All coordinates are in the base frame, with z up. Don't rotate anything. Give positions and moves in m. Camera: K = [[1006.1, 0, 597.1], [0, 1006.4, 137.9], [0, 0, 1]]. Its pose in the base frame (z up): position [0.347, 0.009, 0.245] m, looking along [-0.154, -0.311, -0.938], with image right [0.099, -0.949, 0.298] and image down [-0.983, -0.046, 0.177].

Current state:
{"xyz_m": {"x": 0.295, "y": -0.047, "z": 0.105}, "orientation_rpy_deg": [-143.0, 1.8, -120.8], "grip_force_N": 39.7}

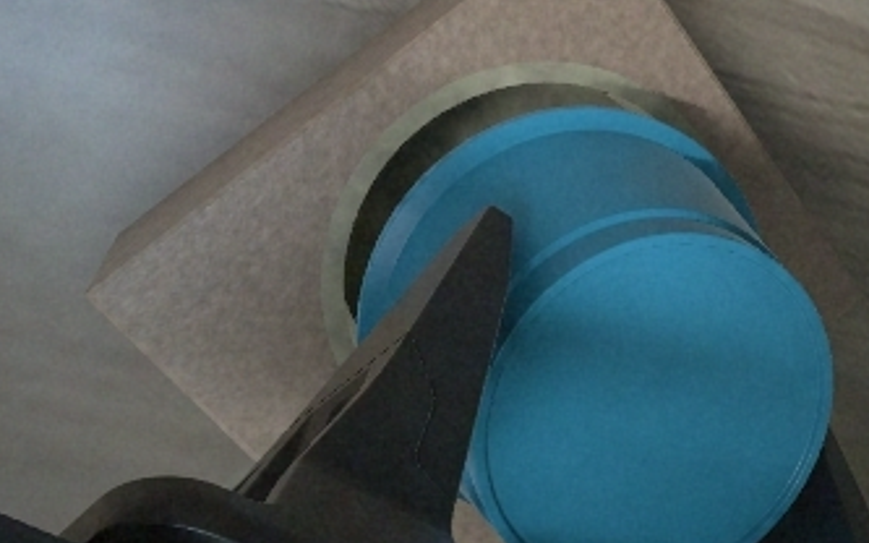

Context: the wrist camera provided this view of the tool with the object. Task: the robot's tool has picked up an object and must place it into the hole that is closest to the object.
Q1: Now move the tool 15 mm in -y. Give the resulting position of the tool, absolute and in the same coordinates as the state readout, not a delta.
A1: {"x": 0.295, "y": -0.062, "z": 0.105}
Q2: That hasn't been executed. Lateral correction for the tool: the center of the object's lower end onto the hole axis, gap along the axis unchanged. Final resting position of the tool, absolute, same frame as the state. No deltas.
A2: {"x": 0.294, "y": -0.048, "z": 0.105}
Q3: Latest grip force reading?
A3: 39.7 N
